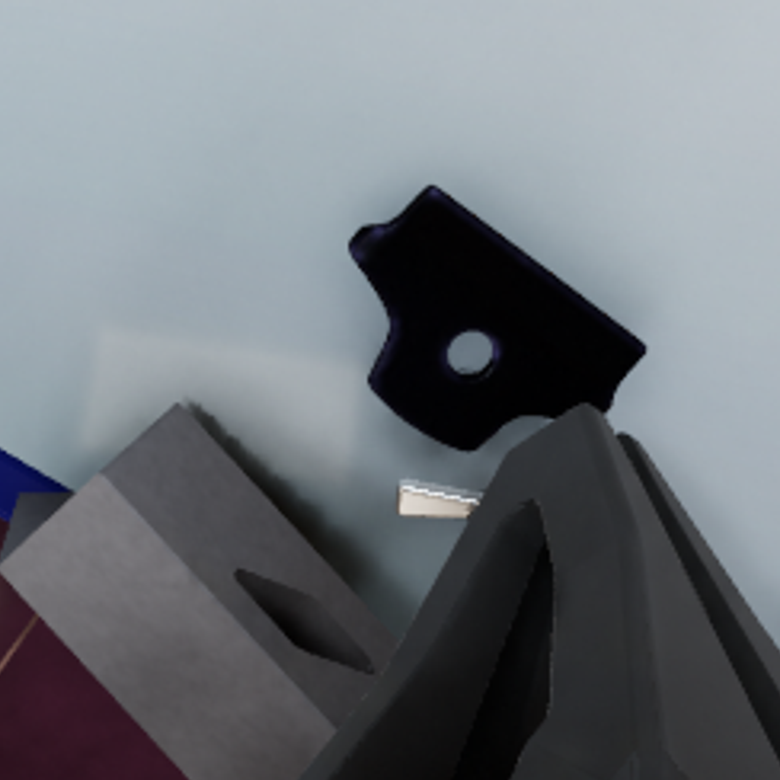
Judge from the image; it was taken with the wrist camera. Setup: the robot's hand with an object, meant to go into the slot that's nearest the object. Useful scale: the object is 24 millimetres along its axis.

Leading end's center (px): [450, 553]
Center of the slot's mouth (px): [306, 622]
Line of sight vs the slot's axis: 46°
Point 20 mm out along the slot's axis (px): [396, 554]
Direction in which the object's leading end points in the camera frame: [-0.68, 0.59, 0.42]
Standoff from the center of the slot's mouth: 27.6 mm
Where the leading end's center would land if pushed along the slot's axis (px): [320, 647]
